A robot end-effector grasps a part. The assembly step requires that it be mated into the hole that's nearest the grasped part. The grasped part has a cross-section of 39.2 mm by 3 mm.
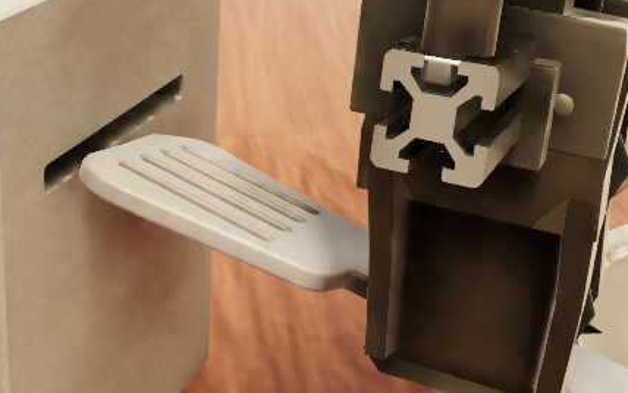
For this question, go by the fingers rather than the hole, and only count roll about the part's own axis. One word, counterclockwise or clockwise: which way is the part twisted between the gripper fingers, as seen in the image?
clockwise
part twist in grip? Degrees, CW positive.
+5°
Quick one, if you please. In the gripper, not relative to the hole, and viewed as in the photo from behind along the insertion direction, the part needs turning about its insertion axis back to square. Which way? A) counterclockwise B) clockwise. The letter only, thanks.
A
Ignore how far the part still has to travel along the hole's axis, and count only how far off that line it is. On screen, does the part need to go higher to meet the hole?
Yes
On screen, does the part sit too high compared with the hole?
No
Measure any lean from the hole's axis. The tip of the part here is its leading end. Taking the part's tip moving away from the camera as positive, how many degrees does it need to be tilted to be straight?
4°
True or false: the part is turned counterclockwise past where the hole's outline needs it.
False
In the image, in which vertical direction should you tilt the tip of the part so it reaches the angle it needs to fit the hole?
Down
